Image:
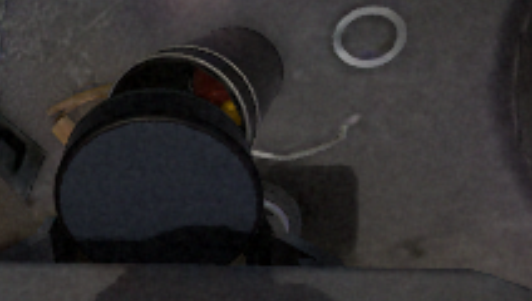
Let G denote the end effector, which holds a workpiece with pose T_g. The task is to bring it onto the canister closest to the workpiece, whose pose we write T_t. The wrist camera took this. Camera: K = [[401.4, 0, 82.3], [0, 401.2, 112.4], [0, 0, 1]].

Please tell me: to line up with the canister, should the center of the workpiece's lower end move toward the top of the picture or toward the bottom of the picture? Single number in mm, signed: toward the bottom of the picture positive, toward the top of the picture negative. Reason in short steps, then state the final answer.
Leading end at [154, 175], canister at [169, 127]
Gap along the axis ≈ 42.3 mm
Pushed straight on, it lands at [182, 144]
Its miss has a component of 14.3 px toward the bottom of the picture
Scale that way ≈ 1.77 px/mm
Offset = 14.3 / 1.77 = 8.1 mm
Answer: -8.1
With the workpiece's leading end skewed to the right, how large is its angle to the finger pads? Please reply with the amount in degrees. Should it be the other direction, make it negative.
1
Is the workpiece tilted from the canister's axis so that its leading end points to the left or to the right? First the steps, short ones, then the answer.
Leading end at [154, 175]
20 mm back along its center line: [154, 202]
If it were straight, that would be at [136, 194]
The difference has a component of 17.0 px to the right
At about 2.44 px/mm, that's 17.0 / 2.44 = 7.0 mm
Its back end leans asin(7.0 / 20) = 20° that way, so its leading end points to the left
Answer: left
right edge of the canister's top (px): [249, 141]
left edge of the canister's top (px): [102, 116]
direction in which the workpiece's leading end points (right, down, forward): [0.16, -0.40, 0.90]
